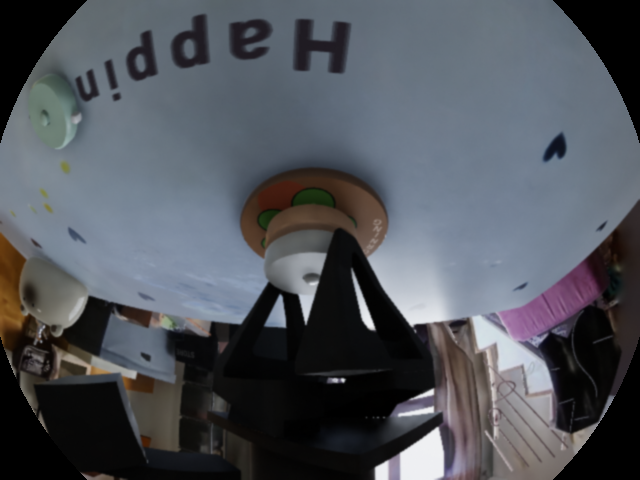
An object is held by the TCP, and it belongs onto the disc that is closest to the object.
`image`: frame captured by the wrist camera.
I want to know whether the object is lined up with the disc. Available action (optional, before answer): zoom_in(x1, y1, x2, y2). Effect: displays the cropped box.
zoom_in(220, 140, 400, 320)
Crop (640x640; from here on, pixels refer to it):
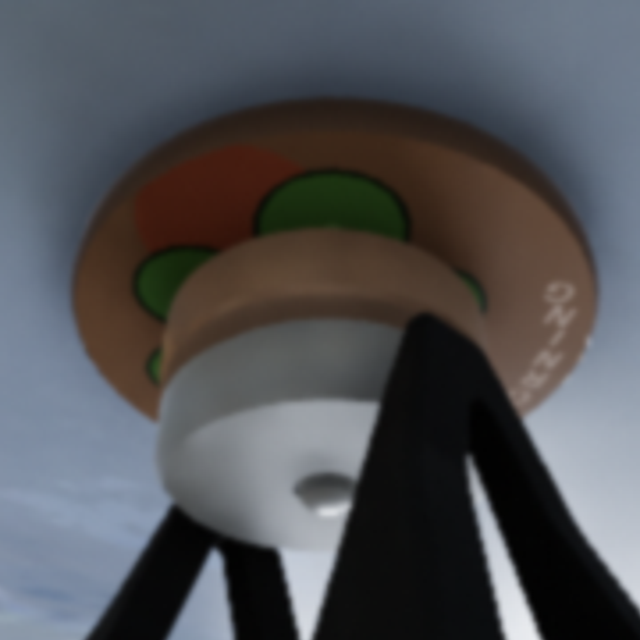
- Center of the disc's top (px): (324, 400)
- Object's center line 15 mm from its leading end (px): (327, 489)
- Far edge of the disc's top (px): (324, 480)
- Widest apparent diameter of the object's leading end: 312 px
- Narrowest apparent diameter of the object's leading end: 171 px
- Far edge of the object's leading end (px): (326, 484)
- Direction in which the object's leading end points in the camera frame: [-0.03, -0.80, 0.59]
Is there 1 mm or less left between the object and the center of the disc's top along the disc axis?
Yes
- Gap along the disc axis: 1 mm
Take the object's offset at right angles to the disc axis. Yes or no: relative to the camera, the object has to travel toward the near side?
Yes
